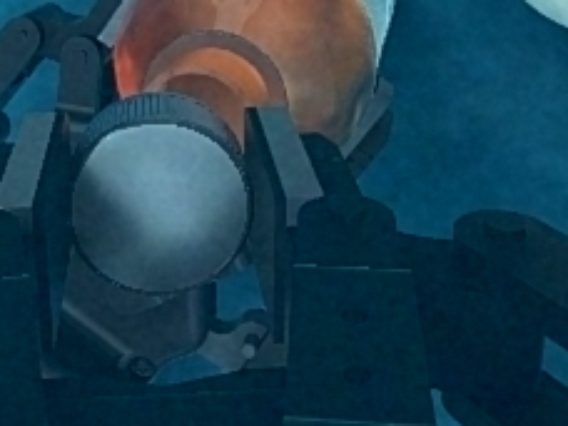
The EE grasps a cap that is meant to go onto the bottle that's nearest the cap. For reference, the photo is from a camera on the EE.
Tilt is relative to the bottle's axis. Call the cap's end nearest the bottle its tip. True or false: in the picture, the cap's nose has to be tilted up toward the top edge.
True
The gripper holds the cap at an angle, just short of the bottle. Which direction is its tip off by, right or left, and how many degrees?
Left, 15 degrees
